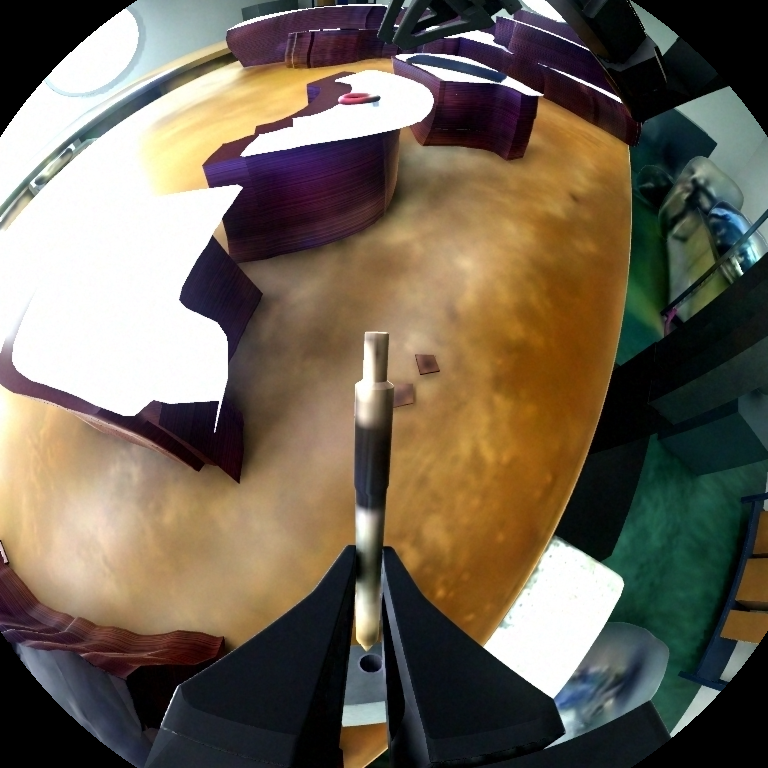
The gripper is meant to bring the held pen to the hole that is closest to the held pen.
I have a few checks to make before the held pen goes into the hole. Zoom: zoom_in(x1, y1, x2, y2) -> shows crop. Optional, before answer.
zoom_in(320, 590, 420, 690)
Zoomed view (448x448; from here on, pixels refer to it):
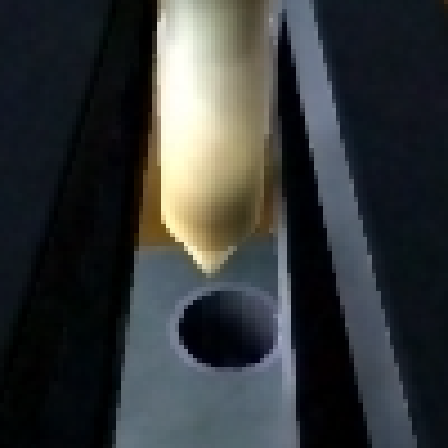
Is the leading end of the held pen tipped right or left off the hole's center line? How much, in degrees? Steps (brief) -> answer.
Leading end at (209, 271)
30 mm back along its center line: (213, 124)
If it were straight, that would be at (208, 123)
The difference has a component of 4.2 px right
At about 11.26 px/mm, that's 4.2 / 11.26 = 0.4 mm
Its rear end leans asin(0.4 / 30) = 1° that way, so its leading end points left
=> Left, 1°
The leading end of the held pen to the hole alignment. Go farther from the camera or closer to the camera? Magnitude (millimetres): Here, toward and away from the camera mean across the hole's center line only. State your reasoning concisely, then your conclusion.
Leading end at (209, 271), hole at (228, 329)
Gap along the axis ≈ 2.5 mm
Pushed straight in, it lands at (209, 281)
Its miss has a component of 47.4 px farther from the camera
Scale that way ≈ 7.66 px/mm
Offset = 47.4 / 7.66 = 6.2 mm
=> Closer, 6.2 mm
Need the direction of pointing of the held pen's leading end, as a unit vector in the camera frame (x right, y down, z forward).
[-0.04, 0.97, 0.22]
